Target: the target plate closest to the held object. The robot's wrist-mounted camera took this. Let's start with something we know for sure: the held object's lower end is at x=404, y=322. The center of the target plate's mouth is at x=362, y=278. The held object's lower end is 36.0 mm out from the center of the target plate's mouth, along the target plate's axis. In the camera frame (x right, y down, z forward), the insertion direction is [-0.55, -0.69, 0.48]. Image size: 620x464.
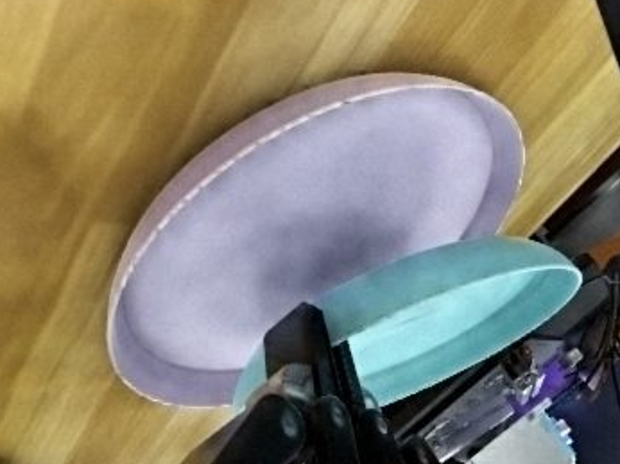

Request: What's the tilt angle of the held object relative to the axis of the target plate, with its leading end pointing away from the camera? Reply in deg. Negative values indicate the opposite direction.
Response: -2.3
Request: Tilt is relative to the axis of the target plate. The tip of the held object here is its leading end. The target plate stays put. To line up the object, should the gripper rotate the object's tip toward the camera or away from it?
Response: Rotate the tip 2.3° away from the camera.
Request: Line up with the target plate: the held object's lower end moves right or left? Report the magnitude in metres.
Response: left, 0.0056 m
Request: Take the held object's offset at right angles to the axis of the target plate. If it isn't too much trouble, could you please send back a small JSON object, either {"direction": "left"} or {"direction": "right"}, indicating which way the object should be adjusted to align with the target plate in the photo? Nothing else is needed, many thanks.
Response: {"direction": "left"}
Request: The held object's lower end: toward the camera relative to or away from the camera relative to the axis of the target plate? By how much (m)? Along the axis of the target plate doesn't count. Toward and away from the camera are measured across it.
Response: Can't tell exactly from this view: somewhere between 0.0010 m away and 0.0110 m away. I'd look again from closer, or from another side.
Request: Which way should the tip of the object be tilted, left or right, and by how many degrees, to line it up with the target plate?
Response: Left, 11.5 degrees
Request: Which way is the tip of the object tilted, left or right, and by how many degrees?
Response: Right, 11.5 degrees
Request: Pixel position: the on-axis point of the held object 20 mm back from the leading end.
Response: x=418, y=356
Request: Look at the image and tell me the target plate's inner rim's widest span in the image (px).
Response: 462 px
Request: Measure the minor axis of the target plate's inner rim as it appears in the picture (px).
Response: 232 px
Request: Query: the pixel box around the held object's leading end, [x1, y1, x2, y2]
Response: [247, 233, 540, 387]
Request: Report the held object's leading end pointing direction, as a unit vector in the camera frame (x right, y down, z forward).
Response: [-0.38, -0.80, 0.46]
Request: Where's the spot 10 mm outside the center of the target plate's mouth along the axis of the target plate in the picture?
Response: x=370, y=291
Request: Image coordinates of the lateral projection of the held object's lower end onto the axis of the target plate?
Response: x=394, y=327
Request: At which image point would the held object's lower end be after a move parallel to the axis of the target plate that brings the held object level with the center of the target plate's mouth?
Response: x=371, y=274
